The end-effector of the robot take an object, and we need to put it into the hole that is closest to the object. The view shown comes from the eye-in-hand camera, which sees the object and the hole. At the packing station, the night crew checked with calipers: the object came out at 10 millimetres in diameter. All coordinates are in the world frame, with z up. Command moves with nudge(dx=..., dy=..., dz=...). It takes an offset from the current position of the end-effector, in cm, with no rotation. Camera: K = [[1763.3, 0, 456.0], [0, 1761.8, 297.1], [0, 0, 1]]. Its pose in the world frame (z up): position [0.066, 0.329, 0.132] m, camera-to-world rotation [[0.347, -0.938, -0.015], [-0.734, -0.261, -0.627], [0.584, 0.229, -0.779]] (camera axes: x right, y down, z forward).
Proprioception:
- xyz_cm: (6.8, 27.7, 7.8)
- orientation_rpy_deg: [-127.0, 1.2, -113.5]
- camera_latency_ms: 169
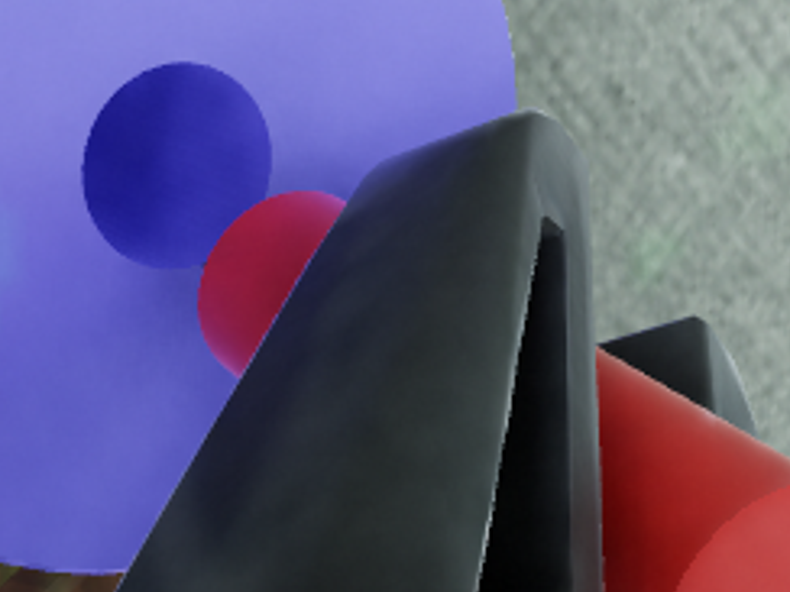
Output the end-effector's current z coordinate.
7.8 cm
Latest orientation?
[-127.0, 1.2, -113.5]
